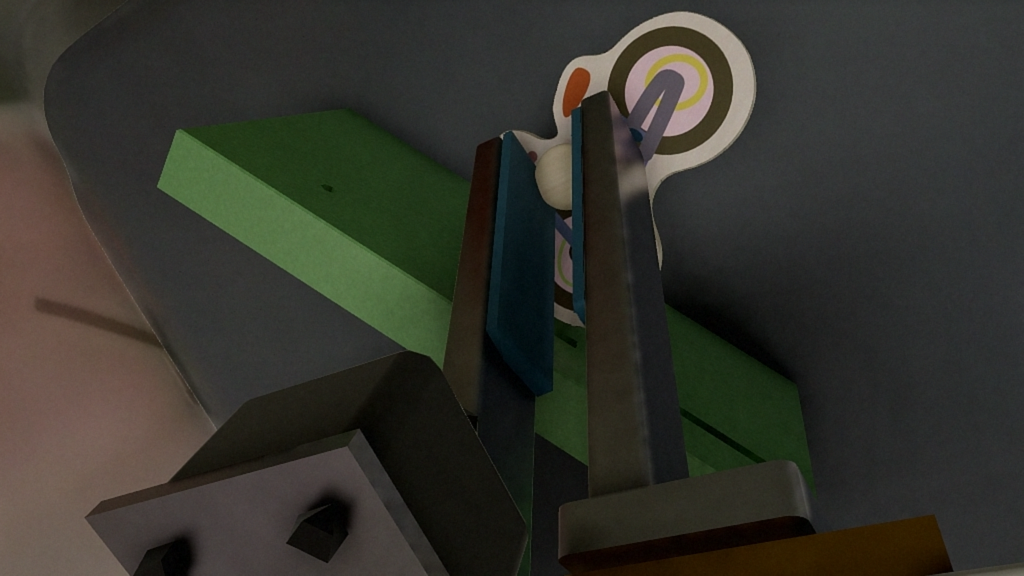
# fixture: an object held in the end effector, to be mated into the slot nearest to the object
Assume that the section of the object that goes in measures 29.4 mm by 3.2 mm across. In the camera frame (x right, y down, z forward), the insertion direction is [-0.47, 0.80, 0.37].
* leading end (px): (553, 314)
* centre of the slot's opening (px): (520, 309)
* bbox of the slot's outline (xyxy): [462, 272, 578, 348]
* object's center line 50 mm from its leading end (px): (672, 120)
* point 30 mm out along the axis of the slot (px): (586, 198)
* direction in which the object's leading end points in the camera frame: [-0.48, 0.82, 0.32]
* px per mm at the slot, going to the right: 4.4
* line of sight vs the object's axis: 71°
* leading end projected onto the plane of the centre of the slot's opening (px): (548, 323)
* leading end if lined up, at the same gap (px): (526, 301)
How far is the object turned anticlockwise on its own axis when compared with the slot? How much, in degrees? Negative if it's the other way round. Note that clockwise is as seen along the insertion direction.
-8
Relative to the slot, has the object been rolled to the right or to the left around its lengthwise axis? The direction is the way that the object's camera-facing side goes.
left
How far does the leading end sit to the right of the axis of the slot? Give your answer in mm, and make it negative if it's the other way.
7
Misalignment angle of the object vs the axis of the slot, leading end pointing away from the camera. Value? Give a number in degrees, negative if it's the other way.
-3
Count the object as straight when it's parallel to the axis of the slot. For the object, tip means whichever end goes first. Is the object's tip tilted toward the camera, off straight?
Yes.
